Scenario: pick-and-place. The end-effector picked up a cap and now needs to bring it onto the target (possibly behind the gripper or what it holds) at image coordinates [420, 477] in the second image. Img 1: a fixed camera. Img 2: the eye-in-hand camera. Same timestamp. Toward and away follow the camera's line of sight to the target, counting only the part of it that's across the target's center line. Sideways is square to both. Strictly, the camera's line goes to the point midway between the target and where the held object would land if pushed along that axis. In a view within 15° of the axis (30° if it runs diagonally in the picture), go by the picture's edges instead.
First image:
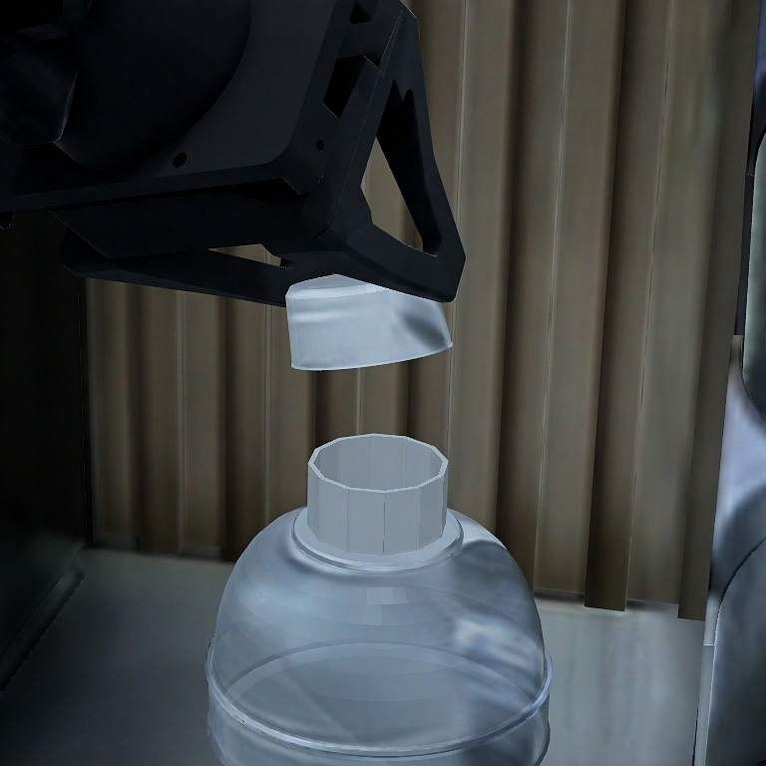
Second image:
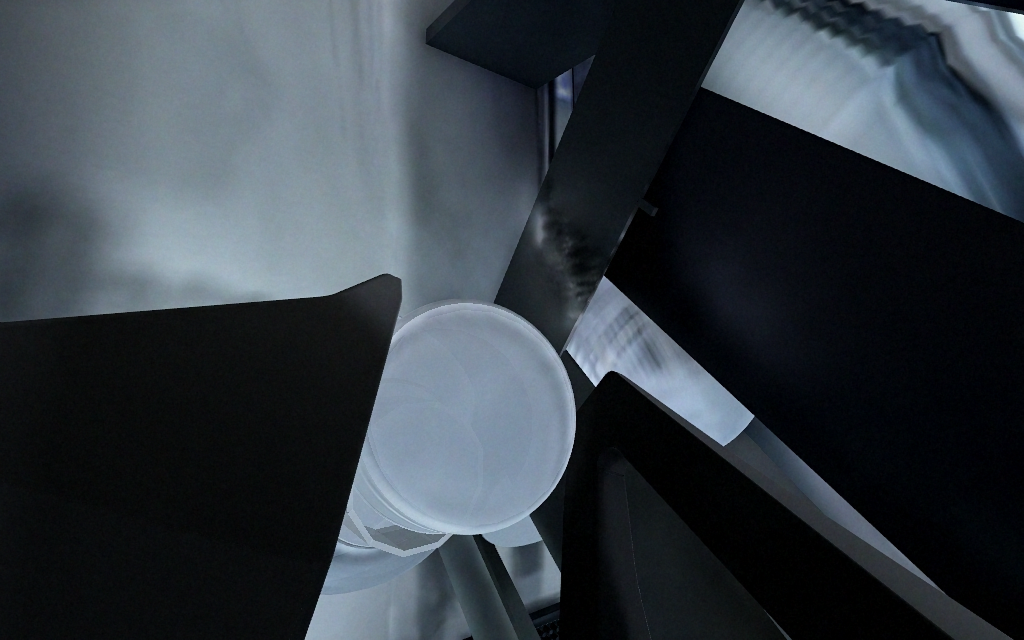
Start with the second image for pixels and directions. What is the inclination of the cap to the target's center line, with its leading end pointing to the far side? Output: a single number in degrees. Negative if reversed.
15.3

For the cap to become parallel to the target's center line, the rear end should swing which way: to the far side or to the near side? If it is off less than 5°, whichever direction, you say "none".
far side

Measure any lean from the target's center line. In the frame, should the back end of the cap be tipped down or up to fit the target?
down

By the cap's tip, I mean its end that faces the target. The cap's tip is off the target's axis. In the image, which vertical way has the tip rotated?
Down

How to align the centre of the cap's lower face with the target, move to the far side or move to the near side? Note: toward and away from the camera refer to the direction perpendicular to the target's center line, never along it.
far side

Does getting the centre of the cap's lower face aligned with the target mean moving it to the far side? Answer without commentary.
yes

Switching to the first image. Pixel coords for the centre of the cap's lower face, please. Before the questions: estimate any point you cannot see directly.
[372, 354]

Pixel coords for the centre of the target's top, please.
[378, 461]

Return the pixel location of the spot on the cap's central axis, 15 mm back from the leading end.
[364, 298]

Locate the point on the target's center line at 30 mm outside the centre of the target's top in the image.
[380, 354]

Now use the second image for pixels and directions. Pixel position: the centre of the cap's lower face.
[447, 420]

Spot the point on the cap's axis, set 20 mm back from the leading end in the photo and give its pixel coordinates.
[482, 411]

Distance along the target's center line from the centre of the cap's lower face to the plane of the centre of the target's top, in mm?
23 mm

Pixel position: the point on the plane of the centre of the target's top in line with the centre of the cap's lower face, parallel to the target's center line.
[399, 408]

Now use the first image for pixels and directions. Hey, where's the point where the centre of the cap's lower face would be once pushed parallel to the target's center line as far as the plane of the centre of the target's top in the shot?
[370, 434]

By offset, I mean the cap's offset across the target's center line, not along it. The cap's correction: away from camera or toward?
Toward the camera.

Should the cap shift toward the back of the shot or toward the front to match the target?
Toward the front
